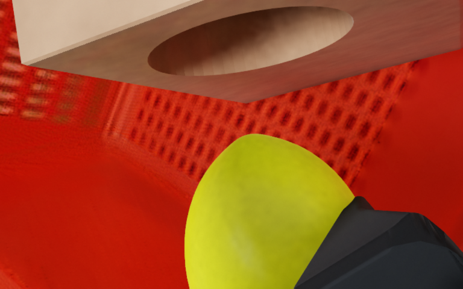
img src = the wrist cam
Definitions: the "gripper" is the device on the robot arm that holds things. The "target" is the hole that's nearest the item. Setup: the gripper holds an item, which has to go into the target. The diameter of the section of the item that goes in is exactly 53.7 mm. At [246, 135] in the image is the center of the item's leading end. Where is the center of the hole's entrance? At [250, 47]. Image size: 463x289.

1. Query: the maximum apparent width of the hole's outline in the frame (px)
210 px
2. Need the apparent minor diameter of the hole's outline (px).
57 px
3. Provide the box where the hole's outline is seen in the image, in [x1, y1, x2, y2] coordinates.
[147, 6, 353, 75]
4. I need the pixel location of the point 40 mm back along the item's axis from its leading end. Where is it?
[281, 265]
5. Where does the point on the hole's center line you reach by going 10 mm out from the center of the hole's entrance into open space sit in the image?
[256, 81]
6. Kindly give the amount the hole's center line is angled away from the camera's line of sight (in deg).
75°
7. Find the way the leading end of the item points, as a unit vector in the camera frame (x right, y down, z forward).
[-0.26, -0.94, -0.21]
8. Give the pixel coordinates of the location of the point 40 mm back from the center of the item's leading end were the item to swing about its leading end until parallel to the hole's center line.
[273, 282]
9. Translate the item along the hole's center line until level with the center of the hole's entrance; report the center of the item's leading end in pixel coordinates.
[231, 48]
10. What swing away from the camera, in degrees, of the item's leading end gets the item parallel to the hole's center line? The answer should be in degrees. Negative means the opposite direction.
+17
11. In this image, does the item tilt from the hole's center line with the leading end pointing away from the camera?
no
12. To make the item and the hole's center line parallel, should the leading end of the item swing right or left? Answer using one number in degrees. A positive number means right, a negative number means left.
+4
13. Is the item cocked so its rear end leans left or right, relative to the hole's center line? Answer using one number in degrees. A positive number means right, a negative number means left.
+4
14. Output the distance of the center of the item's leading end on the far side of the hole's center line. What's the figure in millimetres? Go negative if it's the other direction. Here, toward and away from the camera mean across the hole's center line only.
-3.0
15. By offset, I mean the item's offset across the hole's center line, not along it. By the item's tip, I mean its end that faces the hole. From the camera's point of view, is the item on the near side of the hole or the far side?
The near side.
